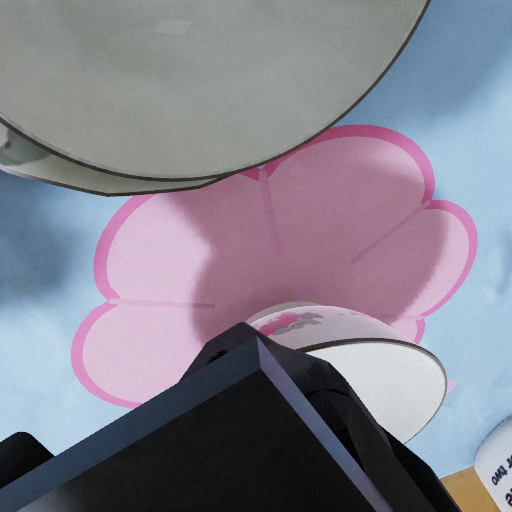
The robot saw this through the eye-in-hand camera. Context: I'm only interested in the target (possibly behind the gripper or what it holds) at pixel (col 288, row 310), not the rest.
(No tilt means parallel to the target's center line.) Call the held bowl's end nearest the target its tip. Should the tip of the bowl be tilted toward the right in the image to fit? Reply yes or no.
no

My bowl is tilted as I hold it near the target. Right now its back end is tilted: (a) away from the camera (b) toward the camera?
a

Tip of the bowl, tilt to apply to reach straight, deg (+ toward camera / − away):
-2°

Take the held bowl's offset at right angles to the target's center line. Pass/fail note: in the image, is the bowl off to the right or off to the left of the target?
Off to the left

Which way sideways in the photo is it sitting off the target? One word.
left

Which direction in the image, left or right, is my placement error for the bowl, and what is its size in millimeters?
Left, 6.1 mm
